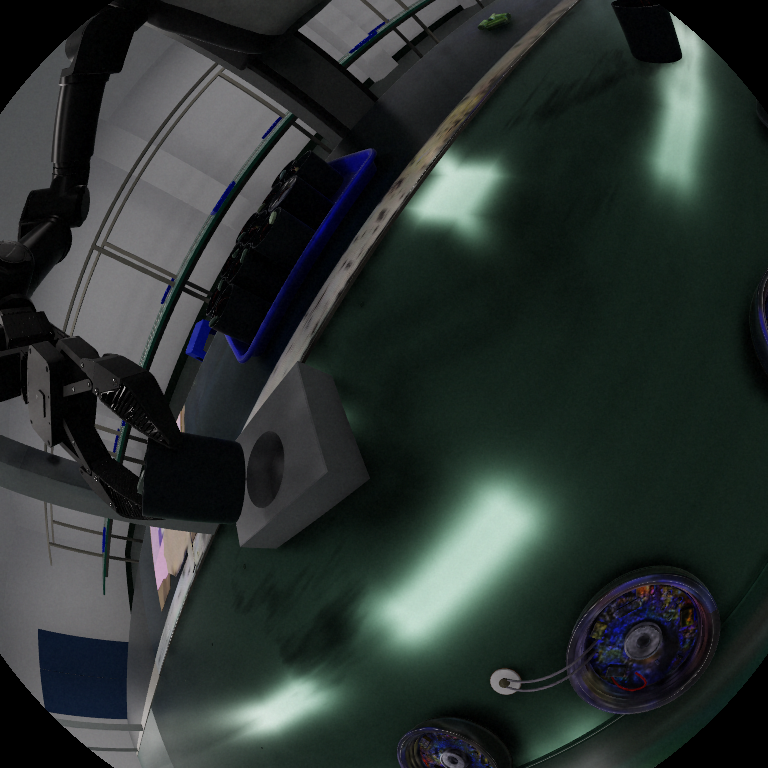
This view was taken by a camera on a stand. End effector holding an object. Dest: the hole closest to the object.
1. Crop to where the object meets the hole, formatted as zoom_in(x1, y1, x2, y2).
zoom_in(120, 410, 330, 620)
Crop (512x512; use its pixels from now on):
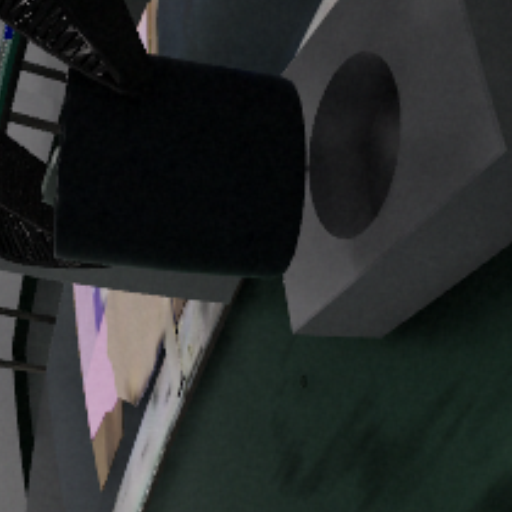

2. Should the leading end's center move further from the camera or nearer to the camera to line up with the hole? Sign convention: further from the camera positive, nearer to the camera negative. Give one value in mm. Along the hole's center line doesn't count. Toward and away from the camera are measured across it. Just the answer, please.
+5.8

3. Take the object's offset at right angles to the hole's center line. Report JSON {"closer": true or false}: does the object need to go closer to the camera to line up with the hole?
{"closer": false}

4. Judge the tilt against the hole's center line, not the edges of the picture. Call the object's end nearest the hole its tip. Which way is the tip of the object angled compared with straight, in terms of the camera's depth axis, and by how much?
Toward the camera, 7.9°

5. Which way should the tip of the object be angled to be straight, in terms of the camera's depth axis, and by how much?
Away from the camera, 7.9°

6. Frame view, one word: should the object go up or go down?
up

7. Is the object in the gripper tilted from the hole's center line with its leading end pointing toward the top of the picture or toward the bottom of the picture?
Up
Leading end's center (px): (279, 177)
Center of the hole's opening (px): (350, 144)
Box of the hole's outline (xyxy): [308, 51, 400, 239]
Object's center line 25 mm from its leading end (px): (201, 168)
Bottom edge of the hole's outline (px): (337, 238)
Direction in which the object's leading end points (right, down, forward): [0.75, 0.21, 0.62]
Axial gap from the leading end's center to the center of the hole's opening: 26.0 mm
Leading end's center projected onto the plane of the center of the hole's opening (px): (352, 189)
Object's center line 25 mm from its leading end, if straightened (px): (205, 163)
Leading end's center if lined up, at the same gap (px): (279, 129)
